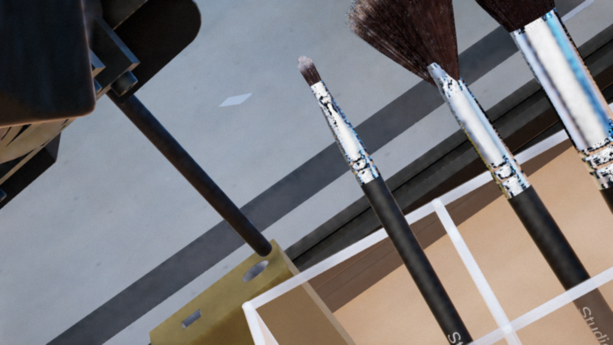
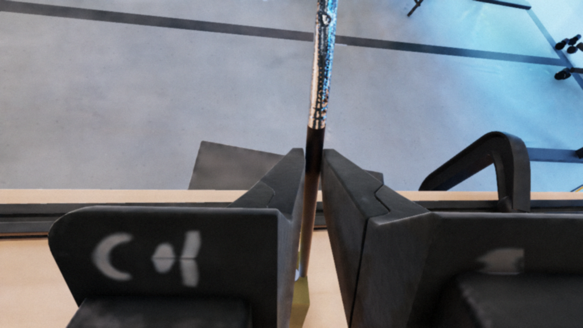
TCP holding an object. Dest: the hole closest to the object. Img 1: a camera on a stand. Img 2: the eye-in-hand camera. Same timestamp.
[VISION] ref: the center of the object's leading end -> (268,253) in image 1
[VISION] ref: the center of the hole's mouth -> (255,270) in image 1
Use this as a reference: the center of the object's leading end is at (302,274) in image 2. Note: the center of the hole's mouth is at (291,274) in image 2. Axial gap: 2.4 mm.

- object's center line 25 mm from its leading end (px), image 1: (211,192)
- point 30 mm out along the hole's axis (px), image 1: (193,193)
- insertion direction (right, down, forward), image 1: [0.58, 0.76, 0.29]
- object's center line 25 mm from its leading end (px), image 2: (304,251)
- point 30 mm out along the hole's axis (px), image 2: (296,245)
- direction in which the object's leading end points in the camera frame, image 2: [-0.02, 0.72, 0.70]
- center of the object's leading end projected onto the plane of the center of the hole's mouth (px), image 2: (302,276)
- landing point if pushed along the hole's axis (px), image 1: (272,259)

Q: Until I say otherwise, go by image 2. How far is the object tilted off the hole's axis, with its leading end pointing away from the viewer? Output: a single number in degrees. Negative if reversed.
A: 2

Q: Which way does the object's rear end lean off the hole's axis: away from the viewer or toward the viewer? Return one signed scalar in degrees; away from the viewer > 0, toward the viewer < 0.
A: -2

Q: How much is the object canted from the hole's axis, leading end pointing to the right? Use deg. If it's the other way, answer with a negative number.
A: 4

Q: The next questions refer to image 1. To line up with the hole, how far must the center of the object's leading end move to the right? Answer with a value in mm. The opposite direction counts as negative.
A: -6.1
